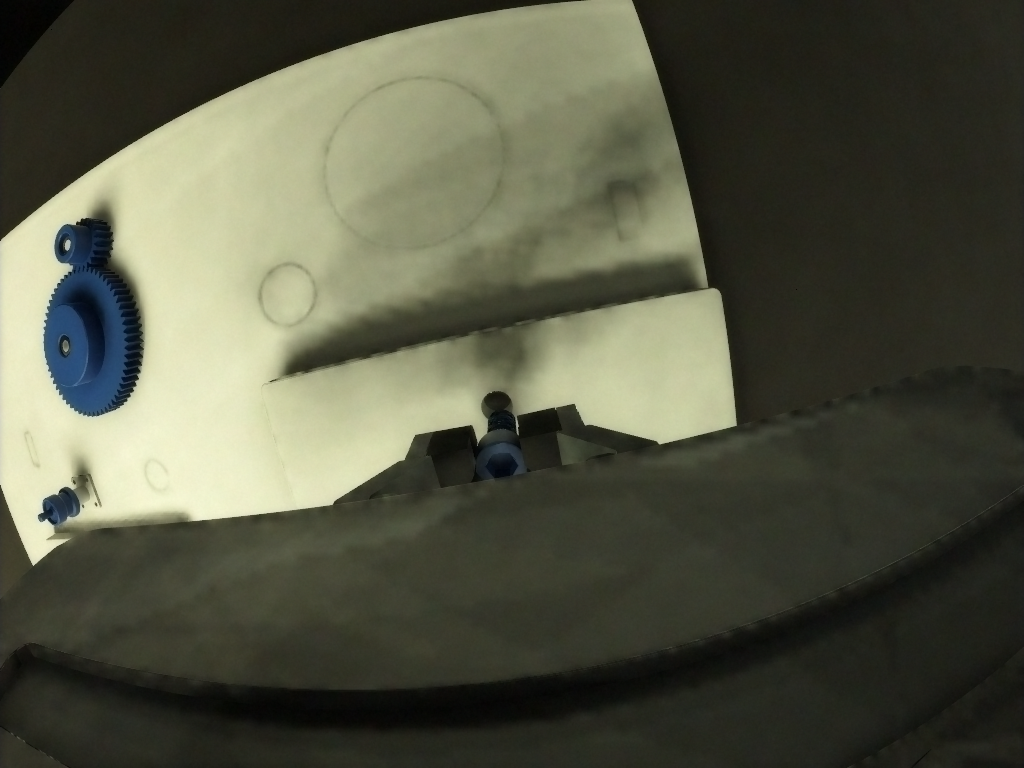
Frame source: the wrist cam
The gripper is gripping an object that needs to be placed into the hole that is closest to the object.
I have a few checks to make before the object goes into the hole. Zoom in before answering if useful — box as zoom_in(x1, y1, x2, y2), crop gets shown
zoom_in(440, 350, 570, 480)
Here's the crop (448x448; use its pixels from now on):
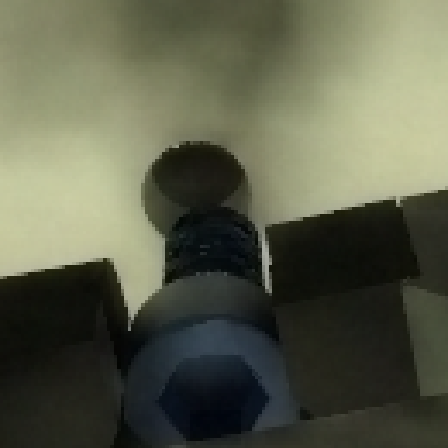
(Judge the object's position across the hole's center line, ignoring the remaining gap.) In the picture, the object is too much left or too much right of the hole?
Too much right
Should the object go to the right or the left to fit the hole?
It should go to the left.
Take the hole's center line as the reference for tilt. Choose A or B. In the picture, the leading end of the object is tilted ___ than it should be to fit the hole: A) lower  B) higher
B
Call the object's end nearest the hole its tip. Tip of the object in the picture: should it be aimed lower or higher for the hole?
lower
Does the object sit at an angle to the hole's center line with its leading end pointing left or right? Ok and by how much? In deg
0°
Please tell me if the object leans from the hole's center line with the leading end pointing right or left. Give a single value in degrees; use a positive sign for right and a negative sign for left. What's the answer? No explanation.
0
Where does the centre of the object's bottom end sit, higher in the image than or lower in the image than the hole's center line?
Lower
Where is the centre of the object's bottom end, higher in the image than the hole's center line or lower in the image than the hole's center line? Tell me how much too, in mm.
4 mm lower
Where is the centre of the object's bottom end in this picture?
(213, 248)
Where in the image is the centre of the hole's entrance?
(196, 194)
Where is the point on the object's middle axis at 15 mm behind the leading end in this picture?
(211, 321)
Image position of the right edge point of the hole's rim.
(248, 194)
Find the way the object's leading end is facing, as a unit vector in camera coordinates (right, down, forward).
[-0.01, -0.30, 0.95]
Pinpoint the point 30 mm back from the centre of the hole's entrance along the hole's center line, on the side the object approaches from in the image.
(190, 292)
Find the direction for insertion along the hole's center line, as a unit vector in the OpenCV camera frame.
[-0.02, -0.18, 0.98]
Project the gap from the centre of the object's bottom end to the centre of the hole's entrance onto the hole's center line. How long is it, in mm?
Hard to tell when looking along the axis: roughly 0 to 11 mm. A side view would settle it.
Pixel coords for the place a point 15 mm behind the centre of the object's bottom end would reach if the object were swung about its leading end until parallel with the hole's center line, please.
(213, 298)
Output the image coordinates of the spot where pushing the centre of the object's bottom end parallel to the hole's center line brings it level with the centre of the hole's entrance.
(213, 237)
